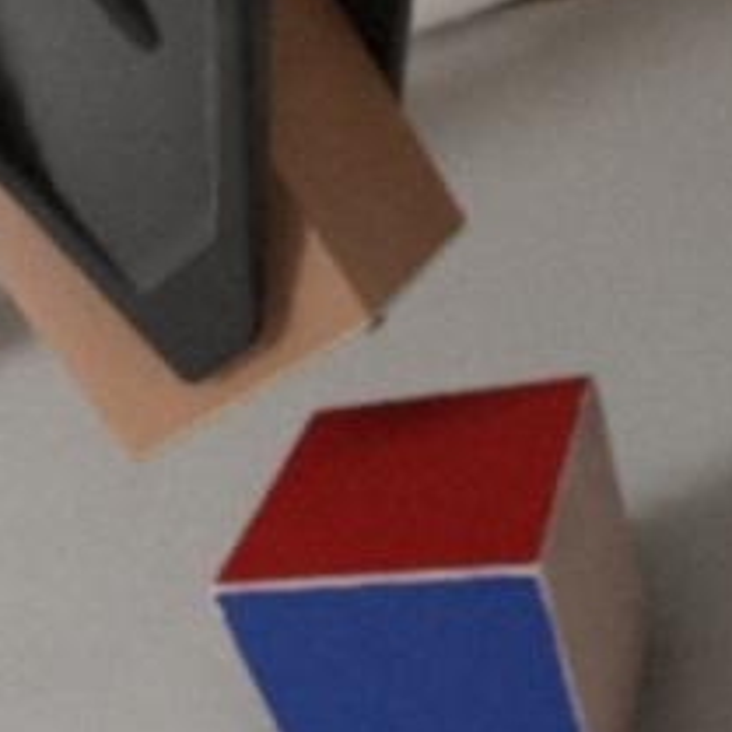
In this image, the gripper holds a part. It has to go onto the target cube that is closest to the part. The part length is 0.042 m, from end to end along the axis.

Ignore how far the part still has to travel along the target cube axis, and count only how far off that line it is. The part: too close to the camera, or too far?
Too far

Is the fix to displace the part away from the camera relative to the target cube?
No

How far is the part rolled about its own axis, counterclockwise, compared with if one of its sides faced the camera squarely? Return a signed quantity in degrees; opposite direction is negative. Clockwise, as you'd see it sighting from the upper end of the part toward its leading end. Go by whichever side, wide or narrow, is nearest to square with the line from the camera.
-30

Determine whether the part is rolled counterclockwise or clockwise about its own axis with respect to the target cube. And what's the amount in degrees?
1° counterclockwise

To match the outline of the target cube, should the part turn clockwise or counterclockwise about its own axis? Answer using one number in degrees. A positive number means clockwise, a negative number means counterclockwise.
1

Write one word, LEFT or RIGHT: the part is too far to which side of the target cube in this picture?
LEFT

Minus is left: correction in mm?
5.9 mm

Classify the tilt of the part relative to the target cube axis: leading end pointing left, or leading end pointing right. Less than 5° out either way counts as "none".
right

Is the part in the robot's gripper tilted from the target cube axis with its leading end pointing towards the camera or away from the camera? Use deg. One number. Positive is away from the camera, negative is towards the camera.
-17

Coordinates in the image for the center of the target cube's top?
(408, 475)

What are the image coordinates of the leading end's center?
(312, 345)

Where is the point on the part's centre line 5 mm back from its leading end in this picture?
(290, 311)

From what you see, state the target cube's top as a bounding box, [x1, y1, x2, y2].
[203, 369, 597, 590]

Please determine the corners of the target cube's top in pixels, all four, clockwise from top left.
(310, 407), (597, 369), (542, 568), (203, 590)

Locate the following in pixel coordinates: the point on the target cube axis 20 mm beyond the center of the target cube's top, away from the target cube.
(359, 329)

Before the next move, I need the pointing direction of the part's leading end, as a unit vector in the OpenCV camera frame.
[0.55, 0.79, 0.26]

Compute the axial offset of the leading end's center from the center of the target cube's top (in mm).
13.3

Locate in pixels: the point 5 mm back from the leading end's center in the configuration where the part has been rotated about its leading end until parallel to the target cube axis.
(299, 309)

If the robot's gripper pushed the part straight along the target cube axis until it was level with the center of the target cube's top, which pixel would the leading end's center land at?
(344, 433)
